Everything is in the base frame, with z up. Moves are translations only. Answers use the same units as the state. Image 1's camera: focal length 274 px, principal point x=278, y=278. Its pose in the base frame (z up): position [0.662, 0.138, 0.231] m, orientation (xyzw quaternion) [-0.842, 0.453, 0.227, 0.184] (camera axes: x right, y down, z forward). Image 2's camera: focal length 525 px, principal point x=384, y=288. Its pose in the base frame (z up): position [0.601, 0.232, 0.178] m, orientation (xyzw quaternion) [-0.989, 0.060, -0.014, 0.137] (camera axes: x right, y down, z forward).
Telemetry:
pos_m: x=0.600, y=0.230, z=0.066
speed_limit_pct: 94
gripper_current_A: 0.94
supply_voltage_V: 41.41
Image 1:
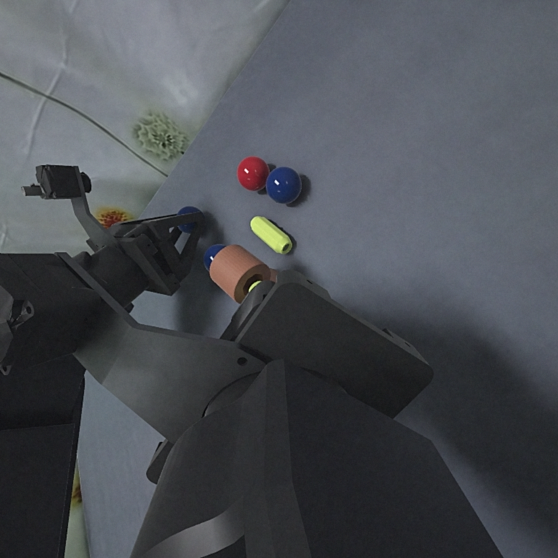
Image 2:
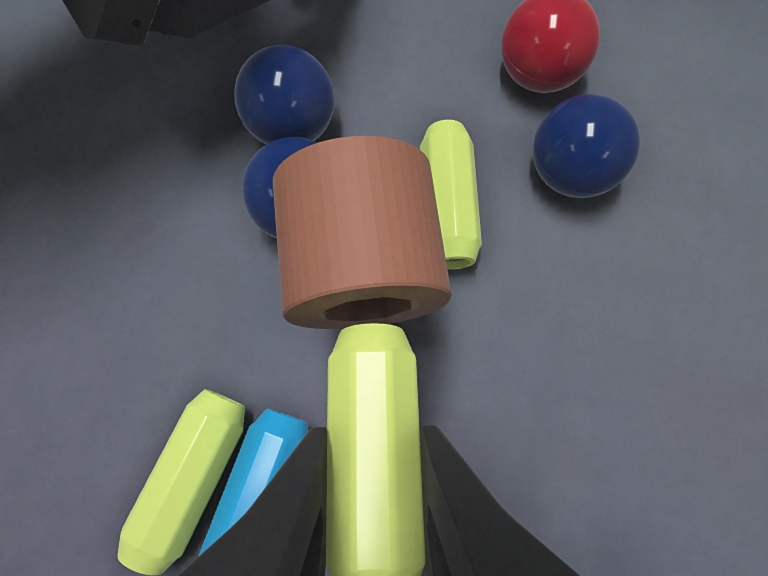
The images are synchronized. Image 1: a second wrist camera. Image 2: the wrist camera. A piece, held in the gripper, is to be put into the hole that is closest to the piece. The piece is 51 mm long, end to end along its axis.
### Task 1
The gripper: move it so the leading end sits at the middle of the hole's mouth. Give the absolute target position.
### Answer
x=0.600, y=0.235, z=0.064
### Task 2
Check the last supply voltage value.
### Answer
41.41 V
